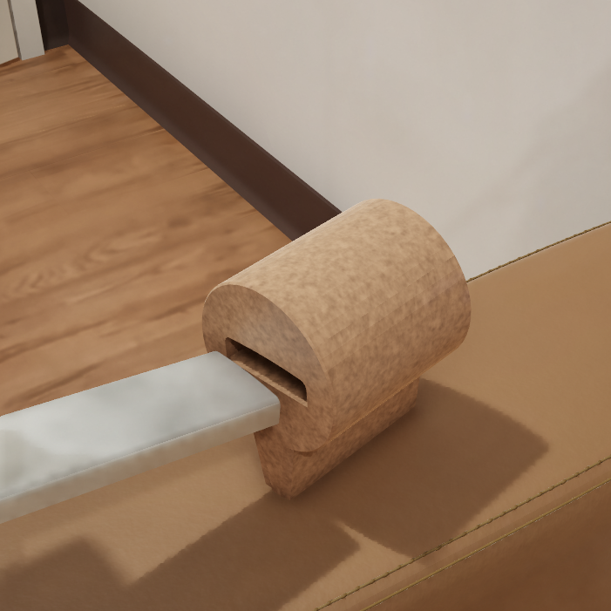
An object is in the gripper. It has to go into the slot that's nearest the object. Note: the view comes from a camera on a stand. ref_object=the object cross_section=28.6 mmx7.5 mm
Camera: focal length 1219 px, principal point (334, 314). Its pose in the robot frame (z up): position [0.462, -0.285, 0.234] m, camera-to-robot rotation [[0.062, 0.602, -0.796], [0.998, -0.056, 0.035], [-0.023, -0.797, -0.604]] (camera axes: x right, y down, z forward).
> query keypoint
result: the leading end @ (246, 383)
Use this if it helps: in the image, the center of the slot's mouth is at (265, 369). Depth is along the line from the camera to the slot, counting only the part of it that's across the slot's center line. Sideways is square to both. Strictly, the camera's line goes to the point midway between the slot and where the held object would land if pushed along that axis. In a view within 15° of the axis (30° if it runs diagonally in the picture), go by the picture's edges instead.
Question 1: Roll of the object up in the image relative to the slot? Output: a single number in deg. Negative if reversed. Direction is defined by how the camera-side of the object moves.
+1
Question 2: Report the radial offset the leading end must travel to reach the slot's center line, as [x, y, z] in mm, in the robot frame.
[1.4, 1.2, 2.6]
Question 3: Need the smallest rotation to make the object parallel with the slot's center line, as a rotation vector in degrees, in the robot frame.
[8, 8, 7]
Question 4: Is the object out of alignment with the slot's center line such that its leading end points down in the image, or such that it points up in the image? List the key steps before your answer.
Leading end at (246, 383)
50 mm back along its center line: (67, 442)
If it were straight, that would be at (85, 489)
The difference has a component of 49.2 px up in the image
At about 4.41 px/mm, that's 49.2 / 4.41 = 11.2 mm
Its tail end leans asin(11.2 / 50) = 13° that way, so its leading end points down in the image
Answer: down
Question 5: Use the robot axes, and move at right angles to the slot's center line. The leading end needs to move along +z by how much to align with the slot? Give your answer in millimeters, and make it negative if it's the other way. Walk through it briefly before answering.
Move down in the image ≈ -0.4 mm, along [0.54, 0.50, -0.67]
Move farther from the camera ≈ -3.2 mm, along [-0.50, -0.46, -0.74]
z: -0.4 × -0.67 + -3.2 × -0.74 = 2.6 mm
Answer: +2.6
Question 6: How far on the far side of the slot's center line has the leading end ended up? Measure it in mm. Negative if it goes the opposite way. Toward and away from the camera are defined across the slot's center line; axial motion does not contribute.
+3.2
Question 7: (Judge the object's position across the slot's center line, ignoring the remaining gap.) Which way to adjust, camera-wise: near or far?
Near.
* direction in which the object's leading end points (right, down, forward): [0.77, -0.23, 0.60]
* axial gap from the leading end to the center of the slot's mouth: 4.8 mm
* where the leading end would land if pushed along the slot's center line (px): (260, 374)
